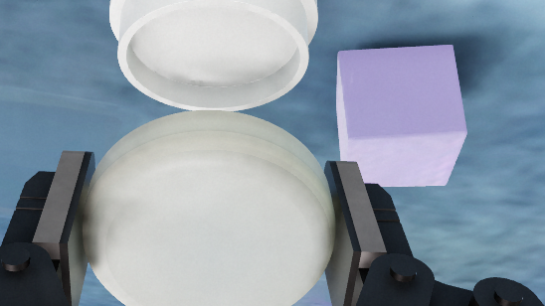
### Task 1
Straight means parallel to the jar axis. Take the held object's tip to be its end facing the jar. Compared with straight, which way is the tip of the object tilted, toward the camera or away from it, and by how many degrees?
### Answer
Away from the camera, 26°
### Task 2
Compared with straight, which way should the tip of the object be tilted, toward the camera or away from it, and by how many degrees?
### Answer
Toward the camera, 26°
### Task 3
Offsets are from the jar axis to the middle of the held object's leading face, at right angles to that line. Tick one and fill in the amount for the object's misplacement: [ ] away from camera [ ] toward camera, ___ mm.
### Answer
Away from camera, 13 mm
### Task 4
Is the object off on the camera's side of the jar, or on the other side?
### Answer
the other side
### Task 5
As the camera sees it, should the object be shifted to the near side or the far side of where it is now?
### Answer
the near side
